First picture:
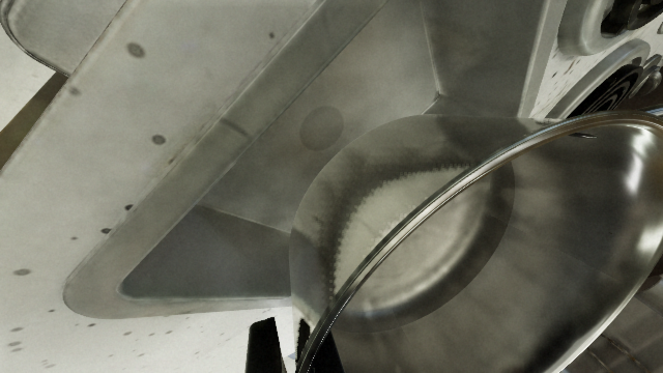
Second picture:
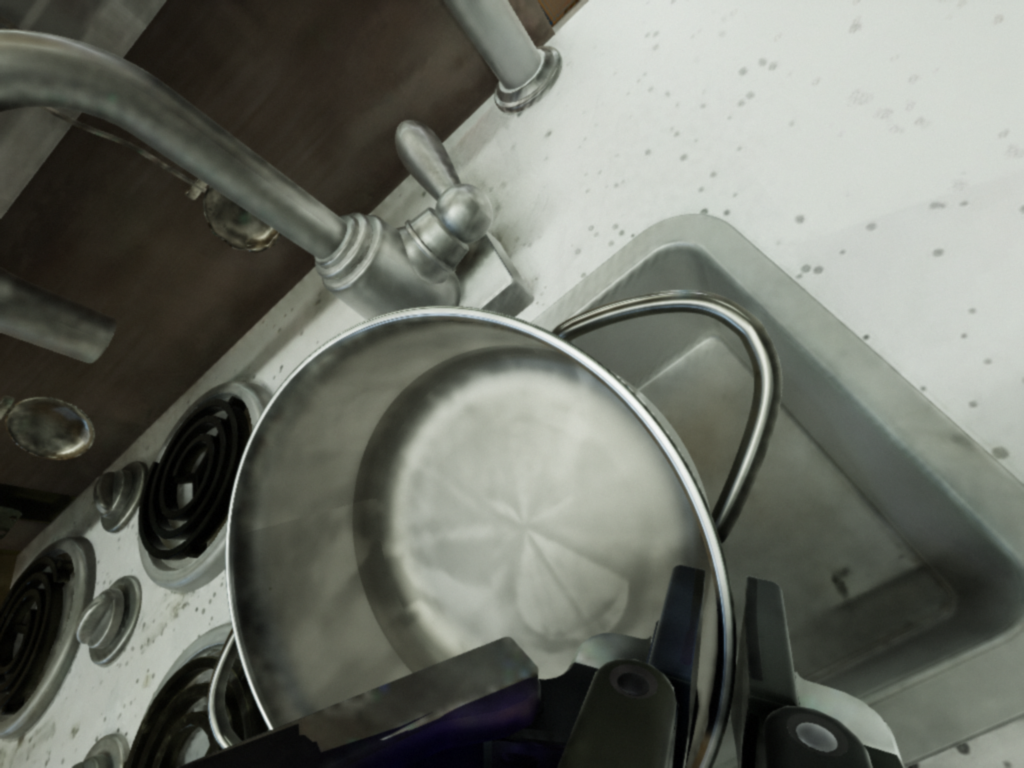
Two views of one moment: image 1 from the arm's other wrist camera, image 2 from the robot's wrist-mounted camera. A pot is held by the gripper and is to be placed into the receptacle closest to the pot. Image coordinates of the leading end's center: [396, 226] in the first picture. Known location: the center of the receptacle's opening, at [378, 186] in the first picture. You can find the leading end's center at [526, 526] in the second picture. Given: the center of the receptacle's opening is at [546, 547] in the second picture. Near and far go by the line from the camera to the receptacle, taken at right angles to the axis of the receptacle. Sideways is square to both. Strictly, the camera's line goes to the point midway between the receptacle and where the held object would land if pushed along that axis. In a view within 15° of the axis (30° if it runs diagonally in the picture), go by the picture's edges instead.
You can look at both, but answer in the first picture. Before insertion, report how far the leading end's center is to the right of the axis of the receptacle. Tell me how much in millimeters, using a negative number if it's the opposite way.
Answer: -8

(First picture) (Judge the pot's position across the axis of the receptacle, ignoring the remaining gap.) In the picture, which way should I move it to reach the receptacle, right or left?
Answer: right

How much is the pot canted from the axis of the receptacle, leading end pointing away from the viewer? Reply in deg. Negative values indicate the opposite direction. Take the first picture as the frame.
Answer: 24
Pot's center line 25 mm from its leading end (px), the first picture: [427, 257]
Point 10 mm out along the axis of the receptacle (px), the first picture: [388, 197]
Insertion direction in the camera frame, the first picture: [-0.47, -0.63, 0.61]
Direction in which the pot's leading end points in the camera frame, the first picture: [-0.28, -0.39, 0.88]
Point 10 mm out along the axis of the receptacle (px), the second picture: [532, 544]
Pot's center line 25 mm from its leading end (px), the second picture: [494, 547]
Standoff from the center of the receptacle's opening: 26 mm
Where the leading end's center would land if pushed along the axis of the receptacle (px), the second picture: [562, 537]
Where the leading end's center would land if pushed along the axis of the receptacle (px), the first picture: [368, 194]
